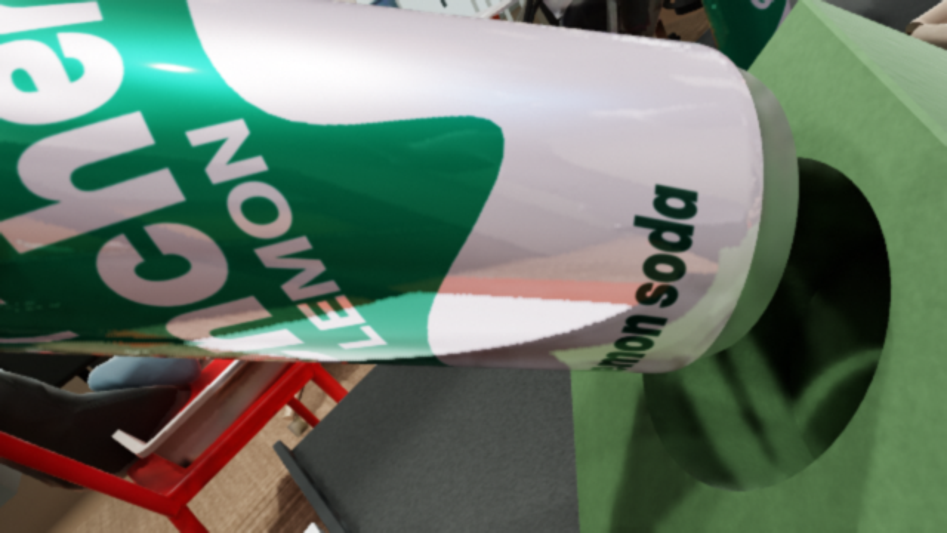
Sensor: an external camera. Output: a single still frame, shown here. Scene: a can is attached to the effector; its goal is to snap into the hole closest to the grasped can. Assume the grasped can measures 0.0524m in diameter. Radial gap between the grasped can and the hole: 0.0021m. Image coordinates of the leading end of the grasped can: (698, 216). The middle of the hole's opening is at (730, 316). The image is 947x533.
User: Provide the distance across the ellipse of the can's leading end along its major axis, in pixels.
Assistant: 291 px
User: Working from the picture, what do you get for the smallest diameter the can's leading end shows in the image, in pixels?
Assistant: 163 px
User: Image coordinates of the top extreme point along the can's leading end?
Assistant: (719, 71)
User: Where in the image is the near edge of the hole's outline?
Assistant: (873, 378)
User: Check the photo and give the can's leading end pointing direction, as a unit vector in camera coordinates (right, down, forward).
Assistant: [0.99, 0.06, 0.12]
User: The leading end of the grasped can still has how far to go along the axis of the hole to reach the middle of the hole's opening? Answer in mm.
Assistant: 11.2 mm
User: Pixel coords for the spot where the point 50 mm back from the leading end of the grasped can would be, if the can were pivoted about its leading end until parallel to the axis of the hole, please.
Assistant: (410, 128)
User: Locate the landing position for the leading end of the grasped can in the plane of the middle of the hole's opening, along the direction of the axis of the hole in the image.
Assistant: (756, 234)
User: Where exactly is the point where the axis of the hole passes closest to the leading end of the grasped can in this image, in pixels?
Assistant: (672, 300)
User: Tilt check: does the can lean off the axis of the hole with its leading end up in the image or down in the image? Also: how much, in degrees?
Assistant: up, 12 degrees
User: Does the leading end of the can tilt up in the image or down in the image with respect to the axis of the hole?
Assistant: up
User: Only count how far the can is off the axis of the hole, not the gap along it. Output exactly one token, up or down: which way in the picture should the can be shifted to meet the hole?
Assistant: down
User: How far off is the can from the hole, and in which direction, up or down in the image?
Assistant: 14.8 mm up
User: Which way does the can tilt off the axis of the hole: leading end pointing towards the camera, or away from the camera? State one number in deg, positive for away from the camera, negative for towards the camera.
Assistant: 0
